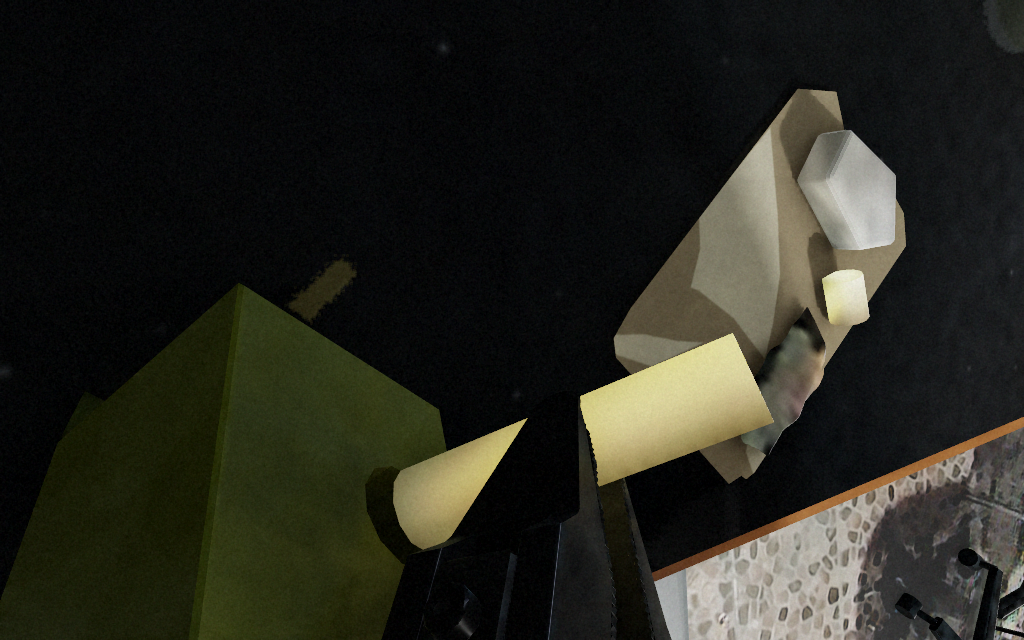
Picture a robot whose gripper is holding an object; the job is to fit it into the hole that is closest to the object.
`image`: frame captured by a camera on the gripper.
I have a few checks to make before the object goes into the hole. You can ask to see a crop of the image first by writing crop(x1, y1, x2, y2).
crop(350, 210, 780, 640)
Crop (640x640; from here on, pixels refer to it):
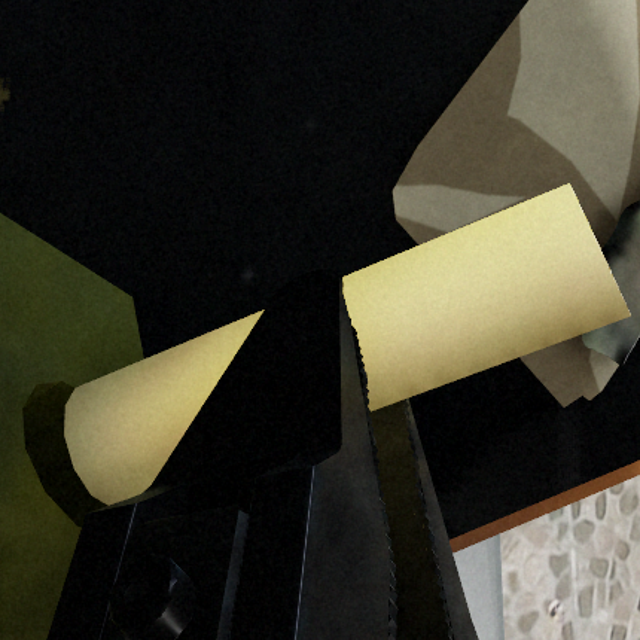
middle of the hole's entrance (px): (84, 455)
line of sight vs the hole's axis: 58°
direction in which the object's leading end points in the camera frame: [-0.87, 0.41, 0.29]
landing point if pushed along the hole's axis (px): (82, 456)

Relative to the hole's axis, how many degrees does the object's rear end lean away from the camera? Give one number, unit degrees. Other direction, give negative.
+1

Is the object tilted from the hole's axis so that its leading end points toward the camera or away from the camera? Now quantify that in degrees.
toward, 1°

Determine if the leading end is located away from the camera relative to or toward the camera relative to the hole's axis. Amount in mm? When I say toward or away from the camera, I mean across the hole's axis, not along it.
0 mm
